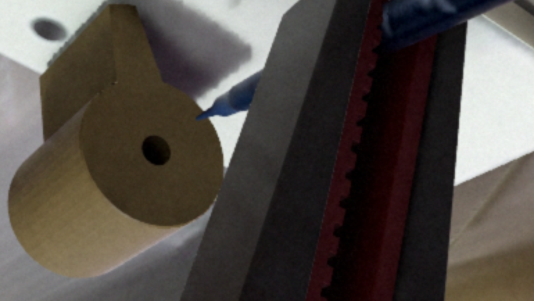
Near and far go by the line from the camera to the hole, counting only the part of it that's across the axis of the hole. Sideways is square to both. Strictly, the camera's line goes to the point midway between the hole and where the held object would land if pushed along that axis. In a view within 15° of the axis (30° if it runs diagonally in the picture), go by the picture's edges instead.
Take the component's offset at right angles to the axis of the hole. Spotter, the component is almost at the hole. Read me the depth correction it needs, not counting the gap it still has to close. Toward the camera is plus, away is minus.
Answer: +6.9 mm
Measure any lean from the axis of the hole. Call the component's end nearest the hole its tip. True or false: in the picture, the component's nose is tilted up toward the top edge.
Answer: True
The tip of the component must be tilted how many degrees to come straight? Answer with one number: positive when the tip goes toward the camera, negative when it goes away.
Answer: +17°
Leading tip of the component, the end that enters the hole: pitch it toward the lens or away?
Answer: Toward the lens
